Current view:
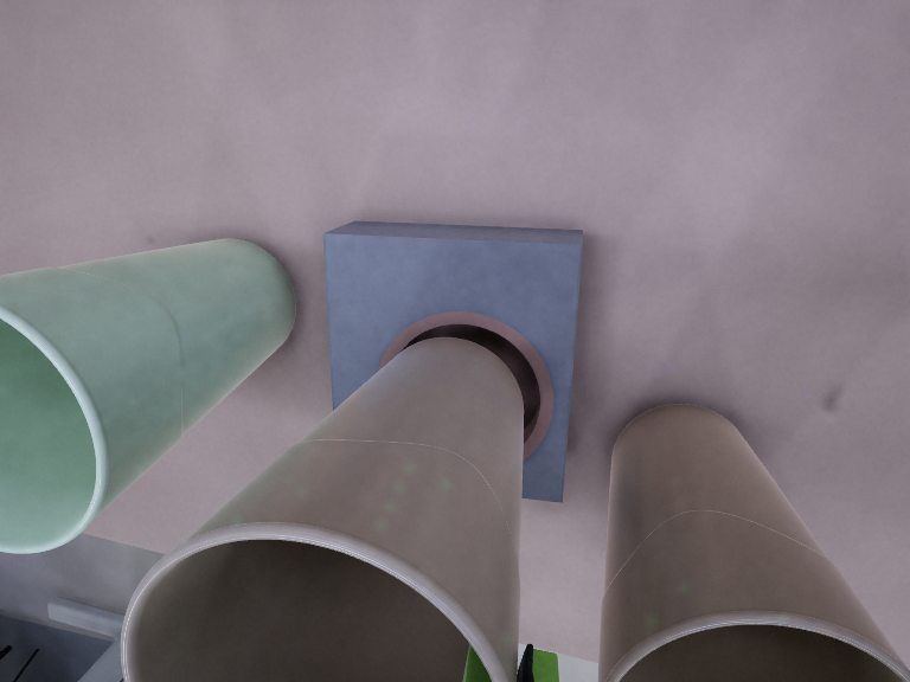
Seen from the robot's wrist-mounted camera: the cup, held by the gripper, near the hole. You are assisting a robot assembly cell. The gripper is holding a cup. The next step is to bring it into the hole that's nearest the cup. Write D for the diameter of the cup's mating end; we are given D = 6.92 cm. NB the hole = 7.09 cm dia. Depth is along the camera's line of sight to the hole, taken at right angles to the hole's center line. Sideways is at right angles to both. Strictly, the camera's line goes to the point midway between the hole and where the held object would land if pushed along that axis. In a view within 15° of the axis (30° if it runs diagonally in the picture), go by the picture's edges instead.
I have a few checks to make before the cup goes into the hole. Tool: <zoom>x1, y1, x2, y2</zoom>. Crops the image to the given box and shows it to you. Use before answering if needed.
<zoom>300, 202, 780, 682</zoom>
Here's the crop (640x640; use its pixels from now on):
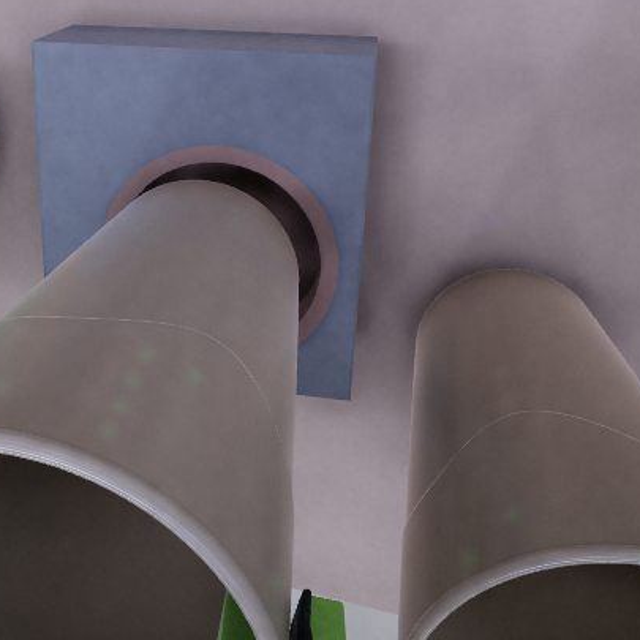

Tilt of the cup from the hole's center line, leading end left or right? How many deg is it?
0 degrees

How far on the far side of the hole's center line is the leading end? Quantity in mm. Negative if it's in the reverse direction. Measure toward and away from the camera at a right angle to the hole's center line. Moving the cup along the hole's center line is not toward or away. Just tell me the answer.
3

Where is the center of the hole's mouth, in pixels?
(217, 261)

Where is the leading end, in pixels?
(201, 271)

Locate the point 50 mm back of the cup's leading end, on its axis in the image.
(167, 342)

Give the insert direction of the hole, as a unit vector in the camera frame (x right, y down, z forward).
[0.19, -0.32, 0.93]

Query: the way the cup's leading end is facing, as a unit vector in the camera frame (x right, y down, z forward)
[0.19, -0.31, 0.93]

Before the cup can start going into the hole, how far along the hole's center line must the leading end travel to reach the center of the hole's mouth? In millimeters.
5 mm

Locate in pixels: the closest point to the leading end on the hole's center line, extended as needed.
(214, 267)

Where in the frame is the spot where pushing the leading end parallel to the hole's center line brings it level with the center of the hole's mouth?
(204, 264)

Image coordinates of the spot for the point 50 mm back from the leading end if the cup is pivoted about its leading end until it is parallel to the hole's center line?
(166, 343)
